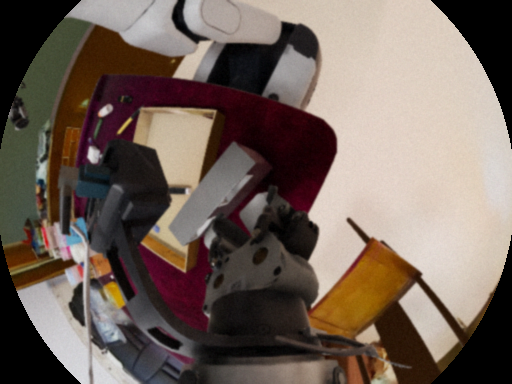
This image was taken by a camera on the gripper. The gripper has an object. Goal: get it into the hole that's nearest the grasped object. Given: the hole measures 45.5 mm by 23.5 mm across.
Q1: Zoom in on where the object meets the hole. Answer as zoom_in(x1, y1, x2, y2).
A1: zoom_in(190, 150, 290, 250)
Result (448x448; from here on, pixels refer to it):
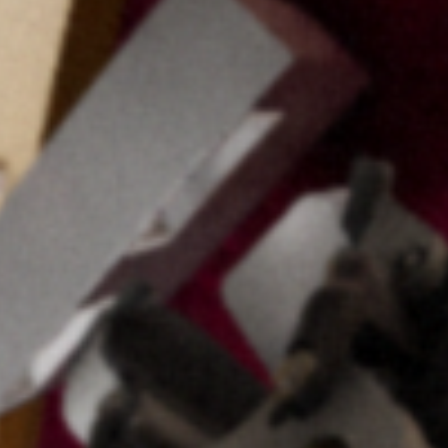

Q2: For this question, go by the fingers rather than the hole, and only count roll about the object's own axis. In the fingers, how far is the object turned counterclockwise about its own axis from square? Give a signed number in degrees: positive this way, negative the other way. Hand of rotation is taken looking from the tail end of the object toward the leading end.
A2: 17

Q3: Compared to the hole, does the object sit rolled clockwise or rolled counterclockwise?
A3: Counterclockwise

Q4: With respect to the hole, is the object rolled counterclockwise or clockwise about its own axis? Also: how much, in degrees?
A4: 16° counterclockwise

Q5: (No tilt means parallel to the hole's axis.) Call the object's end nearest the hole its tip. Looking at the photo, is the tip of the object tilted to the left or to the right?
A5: To the right.

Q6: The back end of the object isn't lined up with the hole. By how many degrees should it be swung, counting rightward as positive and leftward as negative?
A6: +10°

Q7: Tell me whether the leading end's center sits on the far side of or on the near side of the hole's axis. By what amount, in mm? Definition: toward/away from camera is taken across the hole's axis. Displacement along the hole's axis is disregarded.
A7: Hard to tell from this view: probably between 8 mm to the near side and 14 mm to the far side. A closer look or another angle would help.

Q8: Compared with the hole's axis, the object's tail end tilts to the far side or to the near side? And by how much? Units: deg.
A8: 10° to the near side

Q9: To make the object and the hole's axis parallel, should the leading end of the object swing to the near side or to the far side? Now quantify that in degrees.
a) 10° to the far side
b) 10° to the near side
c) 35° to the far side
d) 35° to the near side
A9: b

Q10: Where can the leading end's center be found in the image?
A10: (287, 233)

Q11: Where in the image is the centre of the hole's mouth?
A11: (205, 182)

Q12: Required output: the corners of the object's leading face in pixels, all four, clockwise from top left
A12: (307, 189), (358, 182), (270, 270), (217, 283)

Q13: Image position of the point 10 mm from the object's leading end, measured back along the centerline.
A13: (307, 264)

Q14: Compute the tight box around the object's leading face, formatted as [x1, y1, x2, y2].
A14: [217, 182, 358, 283]

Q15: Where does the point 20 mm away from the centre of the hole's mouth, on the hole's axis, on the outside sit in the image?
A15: (255, 235)

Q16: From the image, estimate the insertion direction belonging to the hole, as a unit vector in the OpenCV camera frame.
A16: [-0.69, -0.71, 0.15]

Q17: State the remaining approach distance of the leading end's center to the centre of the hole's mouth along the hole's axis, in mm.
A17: 26 mm

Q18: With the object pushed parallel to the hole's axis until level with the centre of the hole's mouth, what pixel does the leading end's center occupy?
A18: (219, 163)
